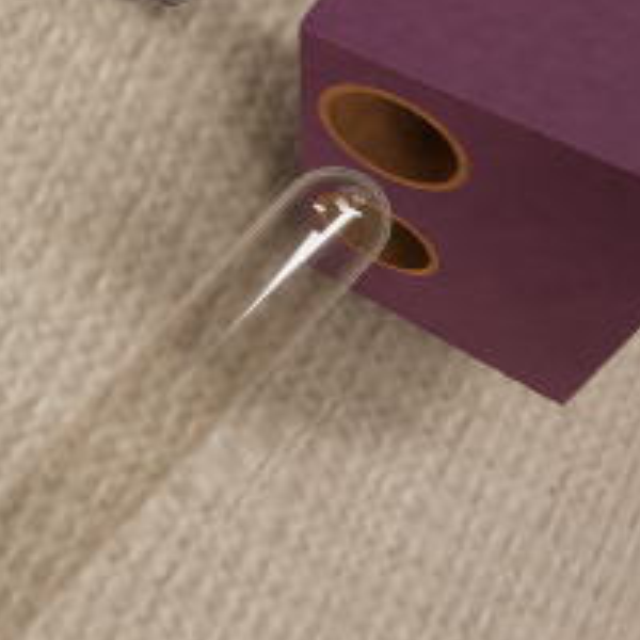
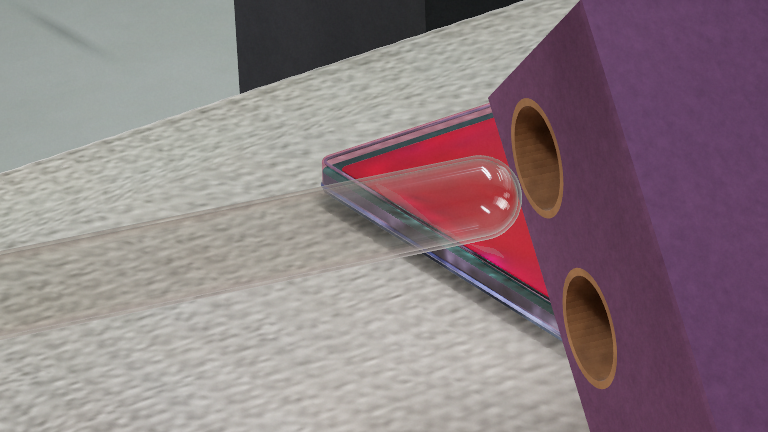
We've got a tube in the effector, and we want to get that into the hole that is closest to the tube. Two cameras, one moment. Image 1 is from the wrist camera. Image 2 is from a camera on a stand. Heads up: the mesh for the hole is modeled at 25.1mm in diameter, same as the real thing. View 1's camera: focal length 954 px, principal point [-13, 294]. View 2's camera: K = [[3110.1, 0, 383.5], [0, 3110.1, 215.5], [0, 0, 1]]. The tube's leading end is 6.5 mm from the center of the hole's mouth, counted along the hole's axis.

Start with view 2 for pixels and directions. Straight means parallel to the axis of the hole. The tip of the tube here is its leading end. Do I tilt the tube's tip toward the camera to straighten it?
No.

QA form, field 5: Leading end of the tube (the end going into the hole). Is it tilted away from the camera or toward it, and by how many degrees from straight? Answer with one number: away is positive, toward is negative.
-7°

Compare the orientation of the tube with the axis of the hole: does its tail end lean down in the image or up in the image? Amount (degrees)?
Up, 1 degree

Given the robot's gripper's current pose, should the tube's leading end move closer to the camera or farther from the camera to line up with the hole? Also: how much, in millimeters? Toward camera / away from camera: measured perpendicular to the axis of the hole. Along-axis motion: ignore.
Farther, 1.5 mm

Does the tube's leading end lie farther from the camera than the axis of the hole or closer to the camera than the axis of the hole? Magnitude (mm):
Closer, 1.5 mm
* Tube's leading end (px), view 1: [368, 184]
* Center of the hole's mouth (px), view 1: [390, 139]
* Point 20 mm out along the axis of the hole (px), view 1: [326, 227]
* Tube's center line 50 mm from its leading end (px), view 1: [182, 380]
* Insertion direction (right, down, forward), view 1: [0.60, -0.79, 0.10]
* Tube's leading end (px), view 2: [519, 189]
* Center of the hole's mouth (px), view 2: [536, 158]
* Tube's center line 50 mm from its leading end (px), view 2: [313, 231]
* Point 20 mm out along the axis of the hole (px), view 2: [458, 175]
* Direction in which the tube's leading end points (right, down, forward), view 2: [0.96, -0.20, 0.21]
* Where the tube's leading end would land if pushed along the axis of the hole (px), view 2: [544, 184]
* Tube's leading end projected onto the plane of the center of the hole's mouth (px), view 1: [388, 156]
